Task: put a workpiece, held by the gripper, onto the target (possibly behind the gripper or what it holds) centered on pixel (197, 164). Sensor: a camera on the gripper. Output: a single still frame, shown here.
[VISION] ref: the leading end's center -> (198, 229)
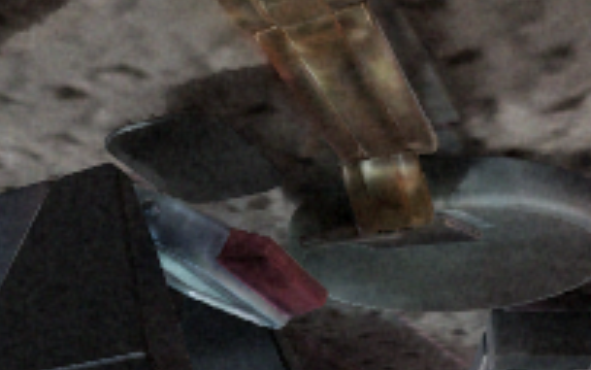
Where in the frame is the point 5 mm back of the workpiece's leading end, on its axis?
(184, 259)

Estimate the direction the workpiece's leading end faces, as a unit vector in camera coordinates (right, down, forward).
[0.45, -0.87, 0.20]

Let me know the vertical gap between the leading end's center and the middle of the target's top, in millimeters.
15

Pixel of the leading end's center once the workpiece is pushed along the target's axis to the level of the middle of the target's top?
(202, 142)

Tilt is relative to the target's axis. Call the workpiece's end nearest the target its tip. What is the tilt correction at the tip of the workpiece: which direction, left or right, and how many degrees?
Left, 23.8°

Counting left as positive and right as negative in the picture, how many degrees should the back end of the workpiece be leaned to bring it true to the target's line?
-23.8°

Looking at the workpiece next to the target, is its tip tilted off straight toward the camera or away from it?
Its tip is tilted off toward the camera.

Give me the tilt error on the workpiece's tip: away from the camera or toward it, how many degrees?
Toward the camera, 11.6°

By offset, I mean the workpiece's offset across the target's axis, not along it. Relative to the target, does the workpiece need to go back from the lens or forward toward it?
Back from the lens, 8 mm.
